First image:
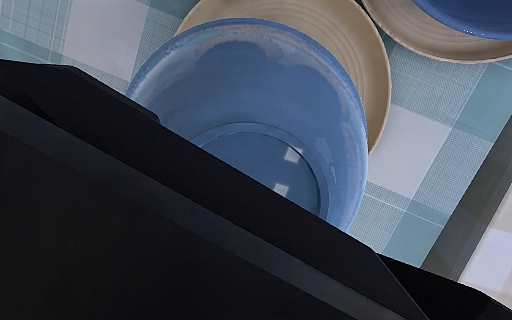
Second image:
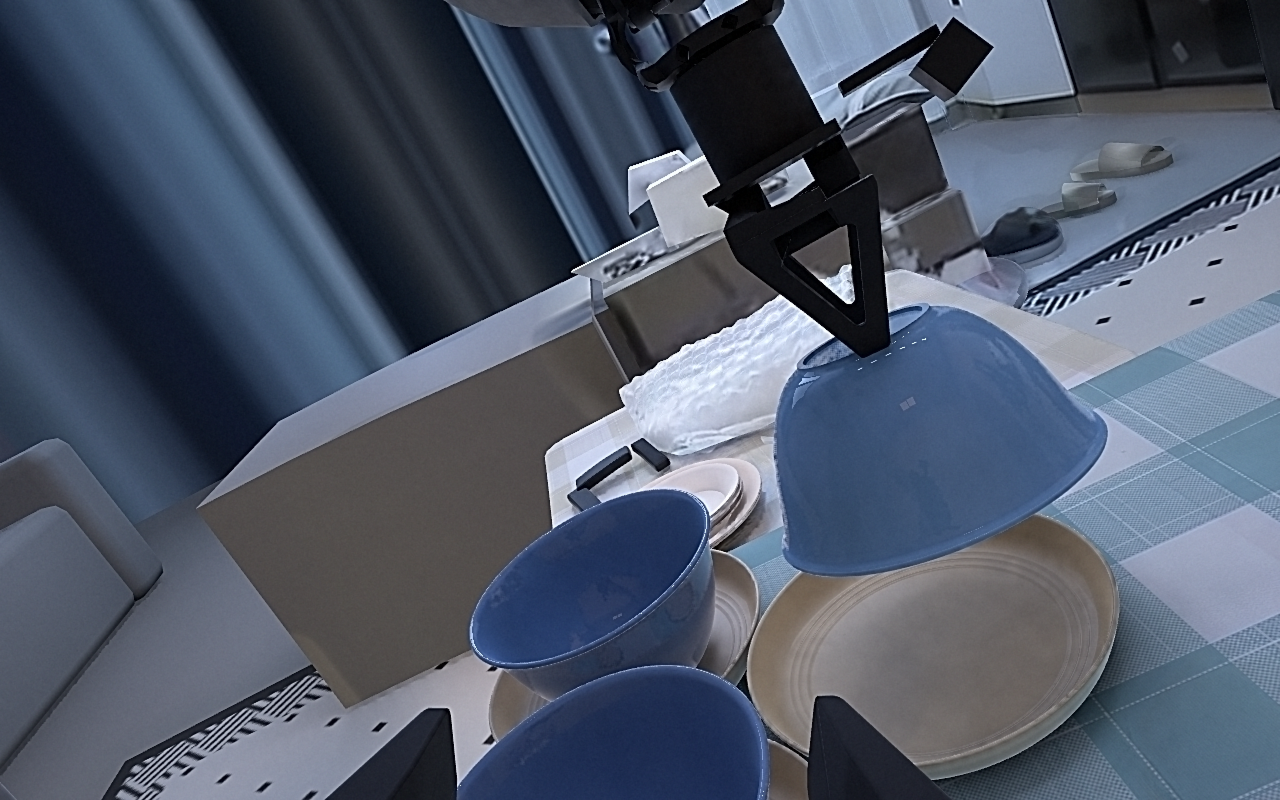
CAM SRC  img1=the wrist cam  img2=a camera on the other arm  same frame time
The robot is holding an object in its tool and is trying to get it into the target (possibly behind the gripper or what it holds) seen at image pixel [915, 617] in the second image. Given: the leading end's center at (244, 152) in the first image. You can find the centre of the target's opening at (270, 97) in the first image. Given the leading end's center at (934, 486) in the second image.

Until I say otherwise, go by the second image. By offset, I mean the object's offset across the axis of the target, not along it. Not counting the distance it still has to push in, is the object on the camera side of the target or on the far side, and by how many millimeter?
On the far side, 7.4 mm.
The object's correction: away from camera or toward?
Toward the camera.
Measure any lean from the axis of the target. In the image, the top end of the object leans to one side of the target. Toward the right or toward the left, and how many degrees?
Toward the left, 2°
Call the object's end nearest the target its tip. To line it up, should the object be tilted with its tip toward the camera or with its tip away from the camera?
Tilt it 11° with its tip away from the camera.
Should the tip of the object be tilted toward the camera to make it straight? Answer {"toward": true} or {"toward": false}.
{"toward": false}
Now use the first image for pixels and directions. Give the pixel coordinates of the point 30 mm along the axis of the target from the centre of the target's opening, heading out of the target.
(266, 98)
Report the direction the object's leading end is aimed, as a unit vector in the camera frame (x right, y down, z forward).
[-0.04, -0.28, 0.96]
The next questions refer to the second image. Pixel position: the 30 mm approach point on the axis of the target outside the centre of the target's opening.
(896, 574)
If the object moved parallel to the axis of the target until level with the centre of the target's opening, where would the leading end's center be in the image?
(976, 586)
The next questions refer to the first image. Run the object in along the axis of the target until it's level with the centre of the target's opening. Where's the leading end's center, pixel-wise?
(257, 137)
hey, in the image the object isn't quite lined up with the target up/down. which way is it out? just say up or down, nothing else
down
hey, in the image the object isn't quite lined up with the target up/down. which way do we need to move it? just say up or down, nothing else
up
